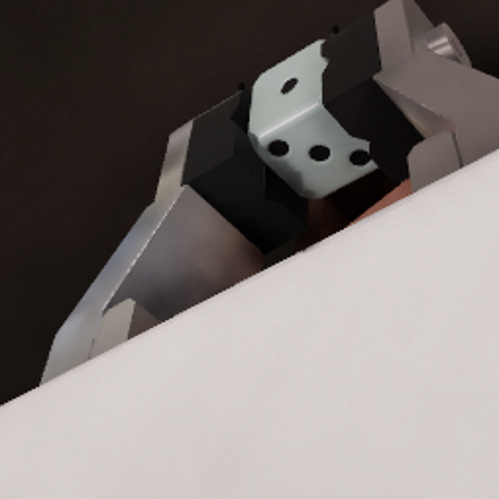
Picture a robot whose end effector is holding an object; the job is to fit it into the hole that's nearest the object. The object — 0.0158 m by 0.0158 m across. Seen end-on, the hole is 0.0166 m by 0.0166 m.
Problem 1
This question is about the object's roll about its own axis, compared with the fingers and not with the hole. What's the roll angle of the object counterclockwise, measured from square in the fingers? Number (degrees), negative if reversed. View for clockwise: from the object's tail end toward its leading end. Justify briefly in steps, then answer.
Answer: Across its leading end, its midline runs from (308, 171) to (391, 126)
Square in the fingers, that would run from (308, 172) to (390, 126)
So it's rolled about 1° clockwise
Answer: -1
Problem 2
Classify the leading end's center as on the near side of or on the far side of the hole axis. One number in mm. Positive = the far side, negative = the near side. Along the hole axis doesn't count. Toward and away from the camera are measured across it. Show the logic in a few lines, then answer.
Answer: Leading end at (348, 149), hole at (361, 187)
Gap along the axis ≈ 5.8 mm
Pushed straight in, it lands at (373, 176)
Its miss has a component of 0.0 px to the far side
Scale that way ≈ 2.29 px/mm
Offset = 0.0 / 2.29 = 0.0 mm
Answer: 0.0
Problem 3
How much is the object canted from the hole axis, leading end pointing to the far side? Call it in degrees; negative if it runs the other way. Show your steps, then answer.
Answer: If it were straight, the object would be seen about 72° from end-on
It's seen about 55° from end-on
Its tail end leans 72 - 55 = 17° to the near side, so its leading end points to the far side
Answer: 17
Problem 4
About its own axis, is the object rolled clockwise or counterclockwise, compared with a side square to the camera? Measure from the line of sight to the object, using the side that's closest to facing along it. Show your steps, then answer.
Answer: Across its leading end, its midline runs from (308, 171) to (391, 126)
Square to the camera, that would run from (312, 185) to (384, 114)
So it's rolled about 26° clockwise
Answer: Clockwise
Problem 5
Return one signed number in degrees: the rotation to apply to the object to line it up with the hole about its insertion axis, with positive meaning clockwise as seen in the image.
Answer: -9
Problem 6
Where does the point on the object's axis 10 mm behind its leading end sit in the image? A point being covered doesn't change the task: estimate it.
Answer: (311, 109)
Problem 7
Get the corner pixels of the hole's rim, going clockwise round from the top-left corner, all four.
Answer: (324, 193), (399, 133), (405, 180), (319, 247)
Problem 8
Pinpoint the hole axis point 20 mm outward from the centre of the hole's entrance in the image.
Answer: (276, 95)
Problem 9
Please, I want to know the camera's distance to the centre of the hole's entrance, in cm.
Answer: 12.5 cm
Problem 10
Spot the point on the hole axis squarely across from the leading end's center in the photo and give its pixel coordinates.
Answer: (337, 161)
